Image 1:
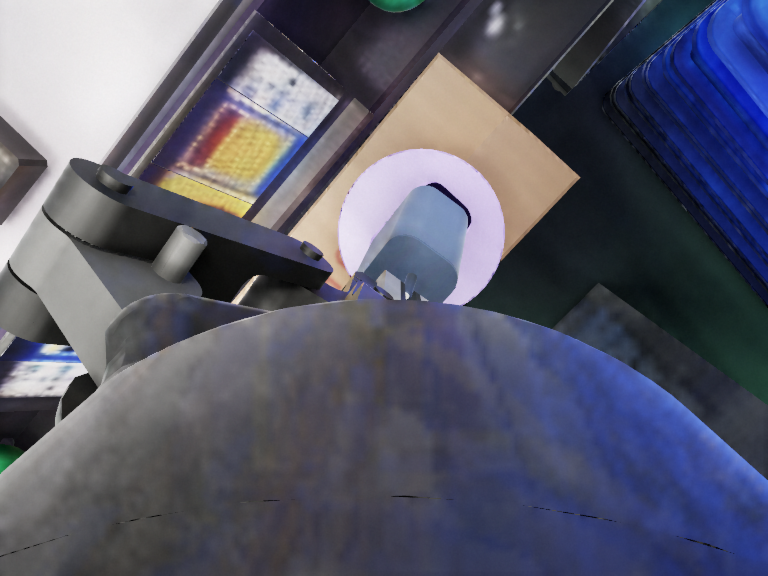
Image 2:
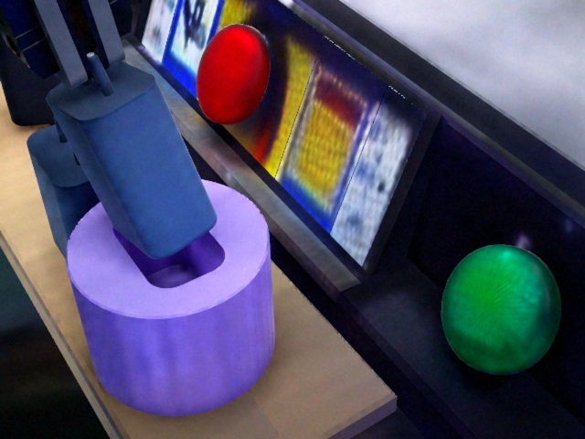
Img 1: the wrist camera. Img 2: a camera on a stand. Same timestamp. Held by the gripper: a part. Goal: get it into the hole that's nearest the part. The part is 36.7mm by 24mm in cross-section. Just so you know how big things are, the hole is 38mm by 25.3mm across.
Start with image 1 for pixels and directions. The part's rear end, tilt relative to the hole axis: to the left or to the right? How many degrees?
left, 2.9°

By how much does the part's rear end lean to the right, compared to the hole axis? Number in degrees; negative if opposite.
-2.9

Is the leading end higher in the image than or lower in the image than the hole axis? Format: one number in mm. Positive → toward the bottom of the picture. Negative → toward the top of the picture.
0

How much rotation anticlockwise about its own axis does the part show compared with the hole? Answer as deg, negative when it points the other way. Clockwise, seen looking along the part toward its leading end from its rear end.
+4.0

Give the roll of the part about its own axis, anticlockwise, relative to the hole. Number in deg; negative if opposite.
+4.0

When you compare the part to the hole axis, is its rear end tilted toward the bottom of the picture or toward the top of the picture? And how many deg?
down, 18.3°

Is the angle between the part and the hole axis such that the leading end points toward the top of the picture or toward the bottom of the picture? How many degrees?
up, 18.3°
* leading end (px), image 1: (418, 234)
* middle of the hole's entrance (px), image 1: (419, 234)
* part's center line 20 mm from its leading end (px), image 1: (410, 257)
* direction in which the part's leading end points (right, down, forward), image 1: [0.18, -0.45, 0.88]
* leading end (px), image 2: (165, 224)
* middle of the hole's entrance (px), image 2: (167, 241)
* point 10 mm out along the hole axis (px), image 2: (164, 217)
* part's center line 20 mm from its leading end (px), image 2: (139, 170)
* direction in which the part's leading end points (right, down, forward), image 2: [0.31, 0.79, 0.53]
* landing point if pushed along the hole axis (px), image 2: (168, 241)
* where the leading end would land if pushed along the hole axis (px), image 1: (420, 233)
